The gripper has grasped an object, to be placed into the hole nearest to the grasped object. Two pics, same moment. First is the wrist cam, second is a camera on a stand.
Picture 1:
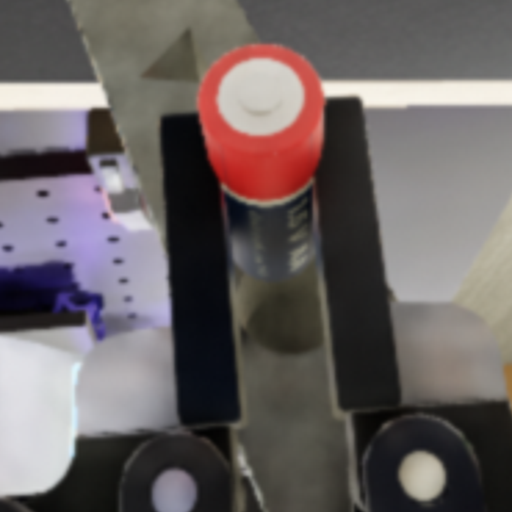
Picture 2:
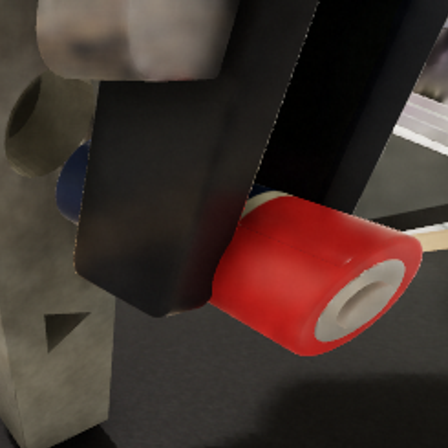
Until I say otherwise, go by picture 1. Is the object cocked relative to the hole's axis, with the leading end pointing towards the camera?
No
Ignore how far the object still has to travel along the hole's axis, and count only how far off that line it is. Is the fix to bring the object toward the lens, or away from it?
Toward the lens, 5 mm.
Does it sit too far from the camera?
Yes.
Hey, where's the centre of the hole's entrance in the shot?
(290, 299)
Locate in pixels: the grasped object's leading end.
(272, 240)
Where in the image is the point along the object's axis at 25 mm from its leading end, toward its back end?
(267, 180)
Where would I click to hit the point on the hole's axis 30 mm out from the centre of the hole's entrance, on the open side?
(284, 221)
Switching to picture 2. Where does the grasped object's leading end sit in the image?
(88, 179)
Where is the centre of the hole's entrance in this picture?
(49, 125)
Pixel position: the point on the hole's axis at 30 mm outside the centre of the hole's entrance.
(153, 188)
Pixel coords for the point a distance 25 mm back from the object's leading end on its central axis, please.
(190, 226)
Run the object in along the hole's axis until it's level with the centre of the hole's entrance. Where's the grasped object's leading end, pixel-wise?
(51, 154)
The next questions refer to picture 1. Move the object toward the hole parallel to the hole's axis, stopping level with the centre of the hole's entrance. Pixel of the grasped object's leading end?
(276, 271)
